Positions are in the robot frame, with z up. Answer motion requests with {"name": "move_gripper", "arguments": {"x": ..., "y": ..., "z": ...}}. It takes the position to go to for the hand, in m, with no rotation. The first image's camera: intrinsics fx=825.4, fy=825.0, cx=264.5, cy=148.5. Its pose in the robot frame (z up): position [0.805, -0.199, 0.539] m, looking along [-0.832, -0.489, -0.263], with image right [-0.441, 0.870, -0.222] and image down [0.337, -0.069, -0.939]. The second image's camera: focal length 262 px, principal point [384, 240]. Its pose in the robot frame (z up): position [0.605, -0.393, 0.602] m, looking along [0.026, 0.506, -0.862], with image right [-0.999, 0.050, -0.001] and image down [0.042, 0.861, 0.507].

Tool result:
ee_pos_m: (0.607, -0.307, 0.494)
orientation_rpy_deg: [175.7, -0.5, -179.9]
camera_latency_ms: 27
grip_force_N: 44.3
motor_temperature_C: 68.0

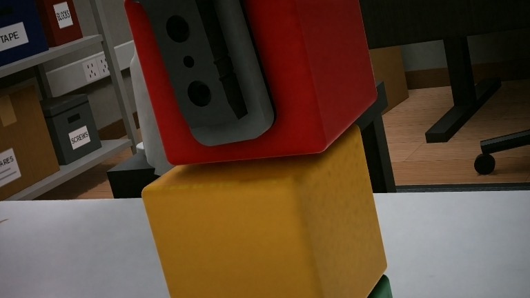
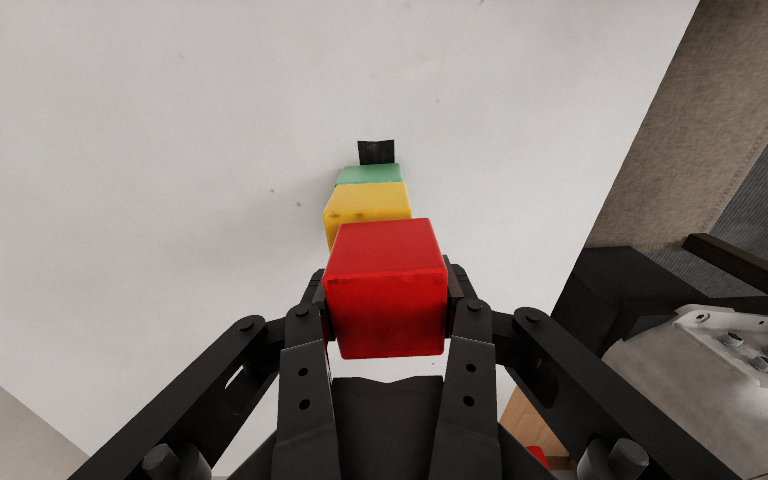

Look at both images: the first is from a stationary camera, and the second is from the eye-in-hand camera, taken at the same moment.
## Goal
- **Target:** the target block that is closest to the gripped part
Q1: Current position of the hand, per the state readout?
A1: (0.607, -0.307, 0.494)
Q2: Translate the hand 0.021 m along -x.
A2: {"name": "move_gripper", "arguments": {"x": 0.586, "y": -0.307, "z": 0.494}}
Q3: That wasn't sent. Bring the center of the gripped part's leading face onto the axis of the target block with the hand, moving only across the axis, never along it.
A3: {"name": "move_gripper", "arguments": {"x": 0.617, "y": -0.311, "z": 0.494}}
